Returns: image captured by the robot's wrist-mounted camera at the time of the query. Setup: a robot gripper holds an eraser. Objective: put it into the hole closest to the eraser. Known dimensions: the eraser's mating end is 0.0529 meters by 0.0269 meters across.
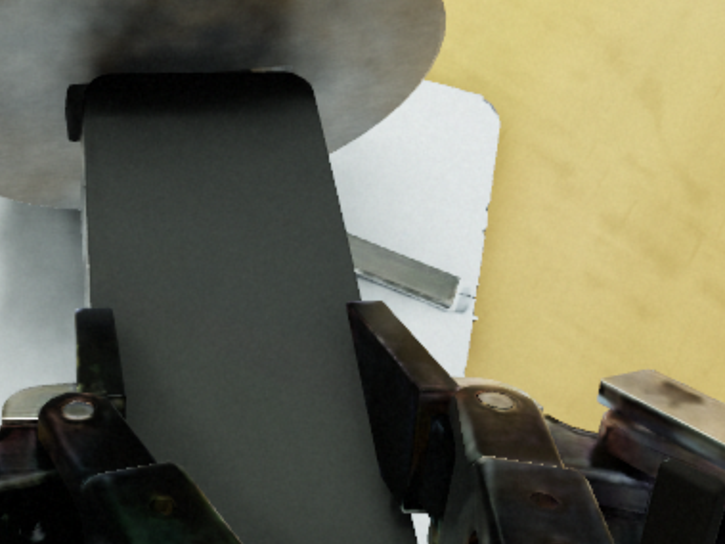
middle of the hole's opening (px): (173, 105)
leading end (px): (189, 108)
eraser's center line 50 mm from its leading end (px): (211, 290)
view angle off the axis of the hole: 61°
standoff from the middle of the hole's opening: 4.7 mm
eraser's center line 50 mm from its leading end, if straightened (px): (226, 308)
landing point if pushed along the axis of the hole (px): (185, 91)

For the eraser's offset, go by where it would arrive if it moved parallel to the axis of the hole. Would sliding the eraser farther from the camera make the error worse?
No

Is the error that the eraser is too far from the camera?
No

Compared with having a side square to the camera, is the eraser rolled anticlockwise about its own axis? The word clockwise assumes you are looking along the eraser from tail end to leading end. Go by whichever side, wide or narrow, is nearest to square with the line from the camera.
no

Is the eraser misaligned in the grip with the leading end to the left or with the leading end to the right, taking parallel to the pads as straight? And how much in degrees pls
0°

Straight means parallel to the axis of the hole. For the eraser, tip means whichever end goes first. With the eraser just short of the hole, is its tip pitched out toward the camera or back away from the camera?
Back away from the camera

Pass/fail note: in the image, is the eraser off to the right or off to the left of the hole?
Off to the right

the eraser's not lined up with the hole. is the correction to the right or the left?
to the left

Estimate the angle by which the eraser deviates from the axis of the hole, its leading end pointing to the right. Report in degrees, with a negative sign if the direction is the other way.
3
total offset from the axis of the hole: 6.7 mm
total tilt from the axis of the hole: 13°
